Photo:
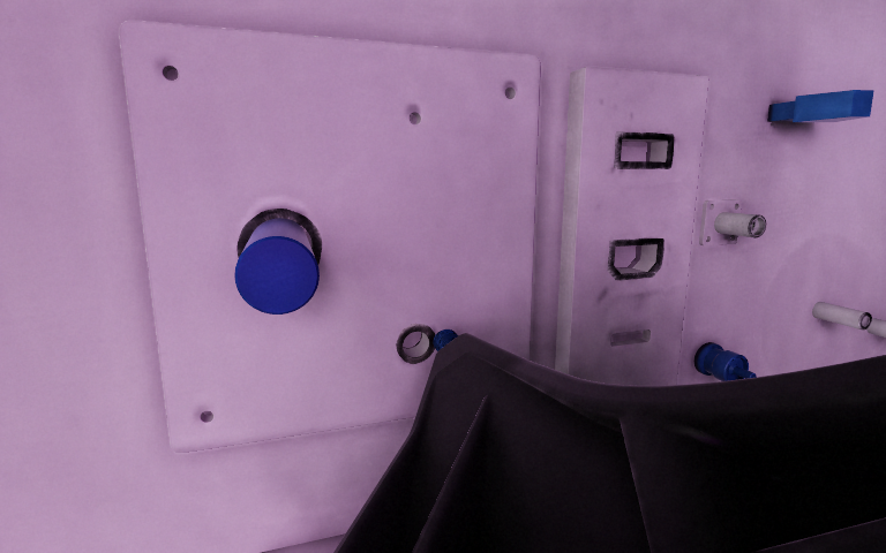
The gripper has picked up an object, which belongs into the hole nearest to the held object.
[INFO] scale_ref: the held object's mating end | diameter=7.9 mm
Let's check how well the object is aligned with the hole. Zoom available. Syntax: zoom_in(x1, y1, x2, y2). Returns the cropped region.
zoom_in(370, 280, 490, 400)
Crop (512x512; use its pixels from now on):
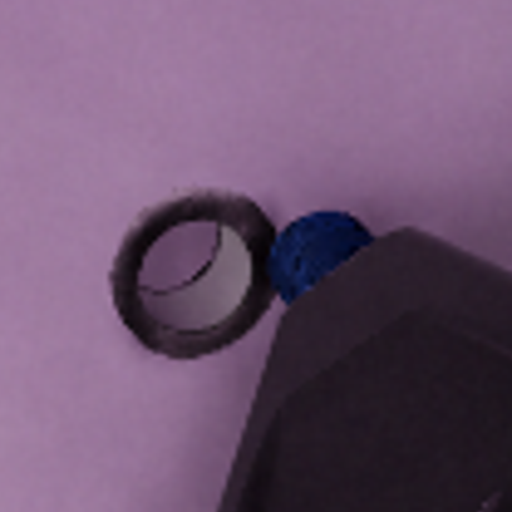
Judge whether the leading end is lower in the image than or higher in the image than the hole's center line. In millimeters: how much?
1.0 mm higher
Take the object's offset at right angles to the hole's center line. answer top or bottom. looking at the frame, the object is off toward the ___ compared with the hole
top
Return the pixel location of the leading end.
[319, 258]
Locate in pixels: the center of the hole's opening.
[196, 277]
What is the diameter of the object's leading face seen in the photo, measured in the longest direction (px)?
109
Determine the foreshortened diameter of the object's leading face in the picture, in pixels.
96
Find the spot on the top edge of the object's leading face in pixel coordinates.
[320, 206]
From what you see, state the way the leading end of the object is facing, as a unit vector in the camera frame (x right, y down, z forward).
[-0.29, -0.23, 0.93]
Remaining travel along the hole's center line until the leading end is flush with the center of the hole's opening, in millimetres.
1.5 mm
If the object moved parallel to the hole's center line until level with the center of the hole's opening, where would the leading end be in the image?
[313, 251]
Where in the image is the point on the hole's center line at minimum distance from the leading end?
[202, 284]
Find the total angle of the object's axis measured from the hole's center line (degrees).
2
